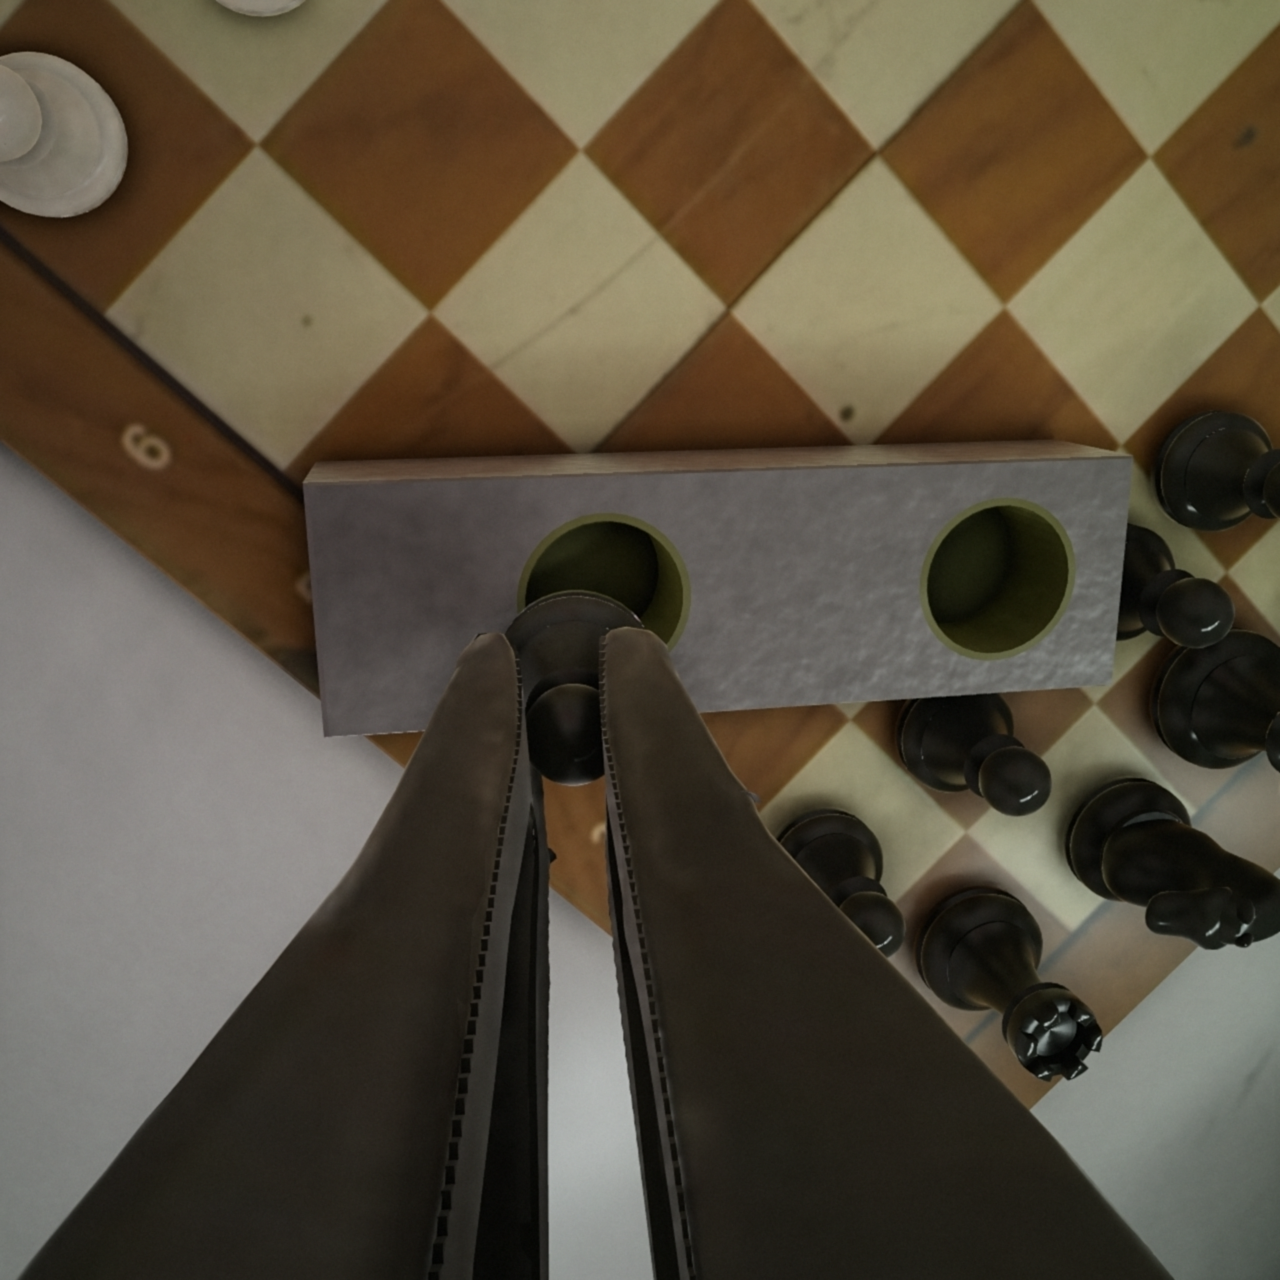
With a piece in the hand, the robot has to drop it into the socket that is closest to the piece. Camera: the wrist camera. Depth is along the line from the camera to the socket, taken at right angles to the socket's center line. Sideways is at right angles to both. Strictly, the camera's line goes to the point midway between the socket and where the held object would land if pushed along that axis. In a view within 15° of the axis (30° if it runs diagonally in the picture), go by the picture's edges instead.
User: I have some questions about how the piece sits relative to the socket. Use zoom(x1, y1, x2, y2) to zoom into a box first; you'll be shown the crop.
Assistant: zoom(340, 340, 790, 790)
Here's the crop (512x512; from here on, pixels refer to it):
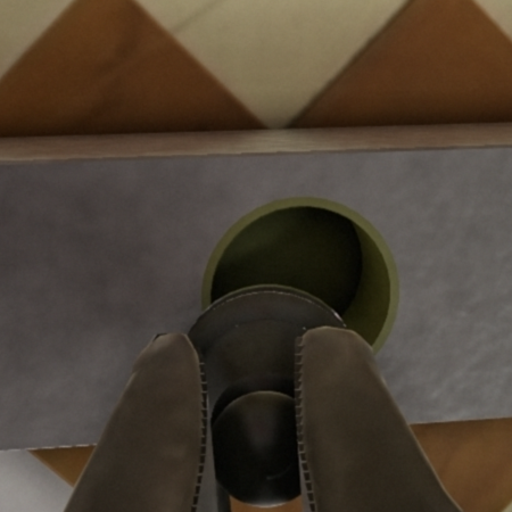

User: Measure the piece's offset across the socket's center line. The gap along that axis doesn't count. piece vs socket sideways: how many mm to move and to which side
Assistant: 6 mm, right

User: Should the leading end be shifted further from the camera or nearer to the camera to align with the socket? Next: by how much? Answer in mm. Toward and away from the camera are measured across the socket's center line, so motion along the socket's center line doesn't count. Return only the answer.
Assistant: Nearer, 1 mm

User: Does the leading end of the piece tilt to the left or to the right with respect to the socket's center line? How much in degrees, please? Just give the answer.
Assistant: Right, 8°
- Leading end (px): [269, 370]
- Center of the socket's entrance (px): [301, 296]
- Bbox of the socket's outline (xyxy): [211, 206, 390, 382]
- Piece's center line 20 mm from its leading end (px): [265, 450]
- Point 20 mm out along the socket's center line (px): [337, 350]
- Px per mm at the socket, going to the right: 10.3
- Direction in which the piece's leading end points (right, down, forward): [-0.03, -0.27, 0.96]

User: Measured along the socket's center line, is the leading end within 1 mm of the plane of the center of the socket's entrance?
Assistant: No
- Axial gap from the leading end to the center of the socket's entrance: 14 mm
